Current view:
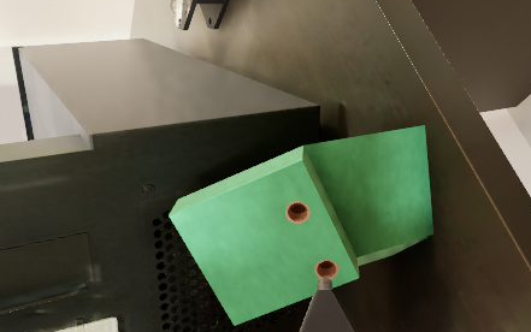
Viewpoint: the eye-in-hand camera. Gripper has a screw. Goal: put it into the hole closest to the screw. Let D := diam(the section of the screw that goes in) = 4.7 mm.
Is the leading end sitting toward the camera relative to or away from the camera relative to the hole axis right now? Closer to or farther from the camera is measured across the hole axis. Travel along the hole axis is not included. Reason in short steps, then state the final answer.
Leading end at (324, 282), hole at (326, 269)
Gap along the axis ≈ 17.3 mm
Pushed straight in, it lands at (323, 254)
Its miss has a component of 15.4 px toward the camera
Scale that way ≈ 2.63 px/mm
Offset = 15.4 / 2.63 = 5.9 mm
=> toward
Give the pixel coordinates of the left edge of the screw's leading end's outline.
(316, 282)
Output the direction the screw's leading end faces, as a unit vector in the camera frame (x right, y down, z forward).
[0.00, -0.48, 0.87]
